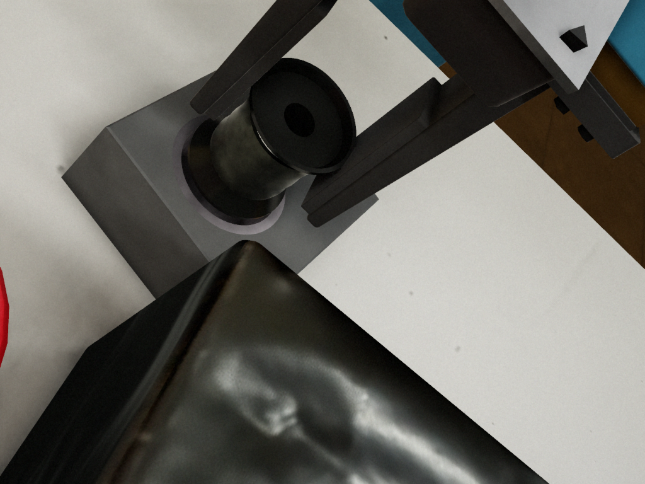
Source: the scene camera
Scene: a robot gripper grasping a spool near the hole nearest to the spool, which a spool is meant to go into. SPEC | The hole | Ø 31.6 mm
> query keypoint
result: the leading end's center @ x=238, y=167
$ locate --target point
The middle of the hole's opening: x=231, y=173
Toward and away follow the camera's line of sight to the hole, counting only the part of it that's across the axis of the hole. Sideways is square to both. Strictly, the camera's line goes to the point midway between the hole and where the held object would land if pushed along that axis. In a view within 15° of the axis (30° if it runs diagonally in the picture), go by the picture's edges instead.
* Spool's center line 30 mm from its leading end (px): x=297, y=121
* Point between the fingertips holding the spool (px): x=271, y=143
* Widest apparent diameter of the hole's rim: 114 px
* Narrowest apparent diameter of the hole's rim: 82 px
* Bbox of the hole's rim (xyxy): [181, 123, 277, 225]
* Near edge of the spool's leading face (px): x=202, y=196
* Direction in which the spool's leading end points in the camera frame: [-0.58, 0.31, 0.76]
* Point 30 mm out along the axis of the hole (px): x=294, y=122
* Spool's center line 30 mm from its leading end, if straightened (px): x=301, y=114
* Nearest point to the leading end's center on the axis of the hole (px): x=237, y=169
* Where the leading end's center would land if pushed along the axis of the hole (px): x=232, y=171
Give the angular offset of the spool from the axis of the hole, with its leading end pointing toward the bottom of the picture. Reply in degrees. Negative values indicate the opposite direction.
-1
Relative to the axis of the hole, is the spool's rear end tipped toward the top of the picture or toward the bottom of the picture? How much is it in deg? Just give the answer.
Down, 1°
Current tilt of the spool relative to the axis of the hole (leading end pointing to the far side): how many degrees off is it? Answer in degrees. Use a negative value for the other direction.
5
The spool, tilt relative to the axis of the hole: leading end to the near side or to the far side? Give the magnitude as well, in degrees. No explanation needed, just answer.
Far side, 5°
